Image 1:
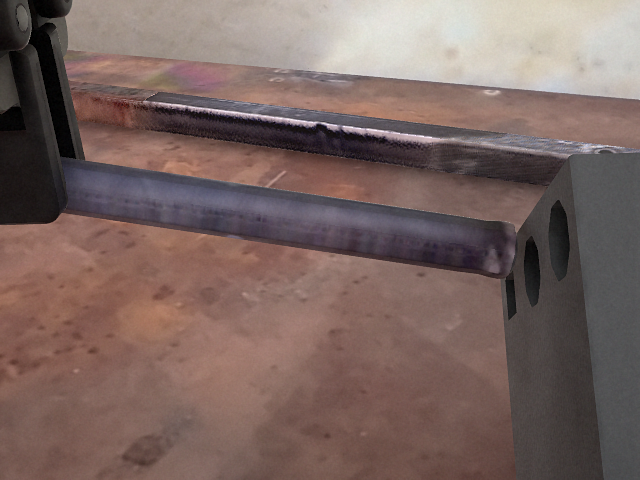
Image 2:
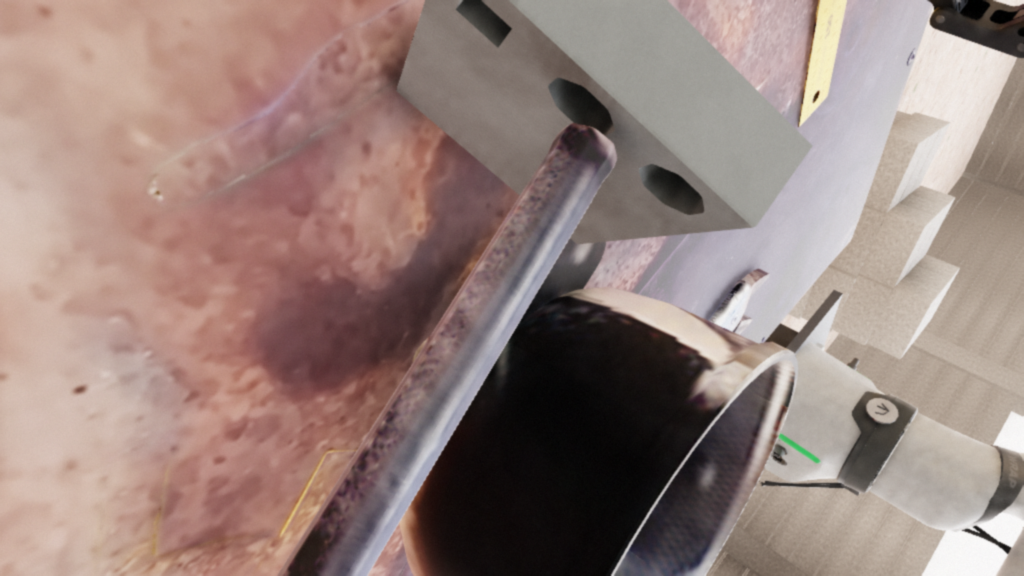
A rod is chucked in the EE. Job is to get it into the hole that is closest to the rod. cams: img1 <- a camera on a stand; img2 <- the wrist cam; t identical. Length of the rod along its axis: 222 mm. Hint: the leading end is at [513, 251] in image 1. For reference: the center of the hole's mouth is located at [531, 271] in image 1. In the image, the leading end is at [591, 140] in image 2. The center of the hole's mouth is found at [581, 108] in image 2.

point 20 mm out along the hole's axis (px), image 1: [444, 273]
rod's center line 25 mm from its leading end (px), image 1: [403, 235]
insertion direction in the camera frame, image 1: [1.00, -0.03, -0.01]
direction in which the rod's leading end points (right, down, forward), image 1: [0.99, 0.15, 0.00]
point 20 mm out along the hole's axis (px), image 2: [521, 185]
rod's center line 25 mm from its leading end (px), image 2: [528, 243]
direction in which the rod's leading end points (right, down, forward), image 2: [0.50, -0.82, 0.27]
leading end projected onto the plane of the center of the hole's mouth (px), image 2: [606, 121]
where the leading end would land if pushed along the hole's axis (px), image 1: [535, 251]

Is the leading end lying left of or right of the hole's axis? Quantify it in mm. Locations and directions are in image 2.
right, 6 mm

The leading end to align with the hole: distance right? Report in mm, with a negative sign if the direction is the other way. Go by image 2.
-6

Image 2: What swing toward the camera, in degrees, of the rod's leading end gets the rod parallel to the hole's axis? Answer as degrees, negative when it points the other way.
9

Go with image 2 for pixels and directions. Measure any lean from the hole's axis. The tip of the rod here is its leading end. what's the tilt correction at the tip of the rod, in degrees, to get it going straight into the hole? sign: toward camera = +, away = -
+9°

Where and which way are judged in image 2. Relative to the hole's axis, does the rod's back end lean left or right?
right

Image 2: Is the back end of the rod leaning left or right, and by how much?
Right, 5°

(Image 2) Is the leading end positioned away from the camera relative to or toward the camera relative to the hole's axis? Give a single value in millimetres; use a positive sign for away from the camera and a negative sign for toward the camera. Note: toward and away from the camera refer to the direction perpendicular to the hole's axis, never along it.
-3

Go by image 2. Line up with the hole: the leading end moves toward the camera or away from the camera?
away
